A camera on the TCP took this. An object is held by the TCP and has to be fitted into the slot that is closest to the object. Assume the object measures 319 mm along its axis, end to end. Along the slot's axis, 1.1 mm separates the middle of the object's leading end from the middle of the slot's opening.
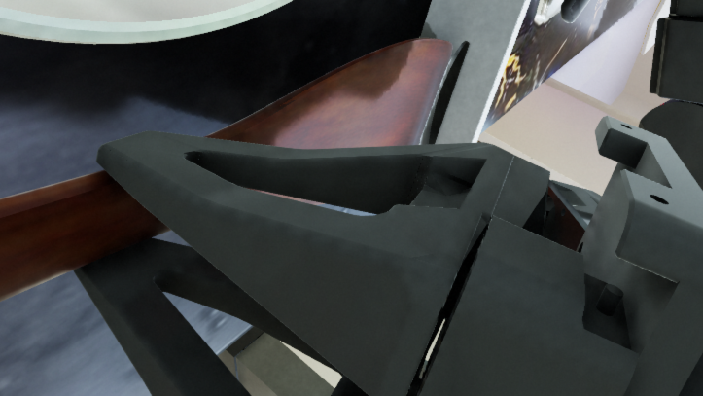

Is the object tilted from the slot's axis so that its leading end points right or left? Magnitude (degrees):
6 degrees right
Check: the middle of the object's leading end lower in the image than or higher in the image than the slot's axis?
higher
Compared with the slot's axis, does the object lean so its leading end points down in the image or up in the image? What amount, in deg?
9 degrees down
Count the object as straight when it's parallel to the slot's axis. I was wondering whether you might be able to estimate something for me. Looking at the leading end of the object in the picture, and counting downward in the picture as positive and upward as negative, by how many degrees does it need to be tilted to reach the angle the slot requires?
-9°
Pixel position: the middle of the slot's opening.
x=436, y=110
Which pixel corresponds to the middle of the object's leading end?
x=430, y=108
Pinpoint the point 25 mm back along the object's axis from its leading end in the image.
x=412, y=114
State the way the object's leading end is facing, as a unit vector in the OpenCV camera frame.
[0.33, -0.14, 0.93]
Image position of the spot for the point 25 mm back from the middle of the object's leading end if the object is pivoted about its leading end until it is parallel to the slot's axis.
x=417, y=123
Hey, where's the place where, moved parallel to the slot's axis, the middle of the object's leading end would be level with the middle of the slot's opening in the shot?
x=431, y=107
